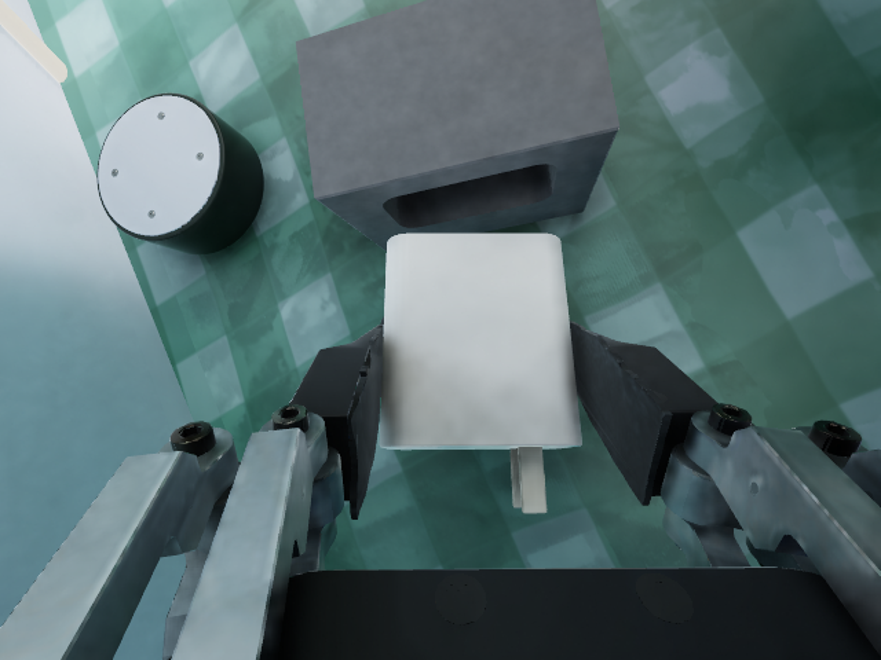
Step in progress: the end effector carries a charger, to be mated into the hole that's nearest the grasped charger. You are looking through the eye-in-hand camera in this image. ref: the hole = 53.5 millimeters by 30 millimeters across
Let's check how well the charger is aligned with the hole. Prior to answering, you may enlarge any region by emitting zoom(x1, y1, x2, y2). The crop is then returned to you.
zoom(140, 110, 650, 620)
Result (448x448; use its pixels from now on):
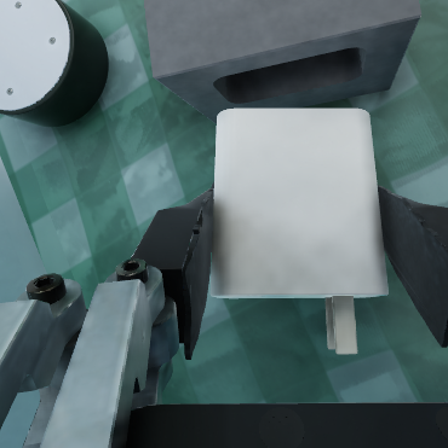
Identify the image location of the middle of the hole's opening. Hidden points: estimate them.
(290, 79)
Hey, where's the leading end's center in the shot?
(291, 128)
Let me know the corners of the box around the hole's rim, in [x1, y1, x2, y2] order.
[207, 43, 368, 105]
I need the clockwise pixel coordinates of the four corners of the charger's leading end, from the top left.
(214, 107), (374, 107), (353, 145), (223, 145)
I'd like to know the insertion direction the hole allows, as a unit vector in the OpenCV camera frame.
[-0.14, -0.99, 0.08]
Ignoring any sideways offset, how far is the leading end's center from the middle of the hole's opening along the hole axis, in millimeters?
18.1 mm
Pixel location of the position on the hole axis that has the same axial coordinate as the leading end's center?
(297, 127)
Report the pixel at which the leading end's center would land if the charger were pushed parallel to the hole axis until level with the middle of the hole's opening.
(284, 80)
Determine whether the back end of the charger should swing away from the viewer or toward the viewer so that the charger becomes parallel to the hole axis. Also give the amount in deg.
14° away
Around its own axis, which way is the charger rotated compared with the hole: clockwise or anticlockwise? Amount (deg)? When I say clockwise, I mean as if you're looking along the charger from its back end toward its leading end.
13° clockwise
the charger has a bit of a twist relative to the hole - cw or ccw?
cw
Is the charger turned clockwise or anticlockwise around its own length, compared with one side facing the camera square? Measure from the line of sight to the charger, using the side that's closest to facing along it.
Clockwise
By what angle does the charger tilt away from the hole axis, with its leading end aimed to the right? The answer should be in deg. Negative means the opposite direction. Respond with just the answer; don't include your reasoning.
+6
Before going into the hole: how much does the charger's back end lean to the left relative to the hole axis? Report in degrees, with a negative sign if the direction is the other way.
+6
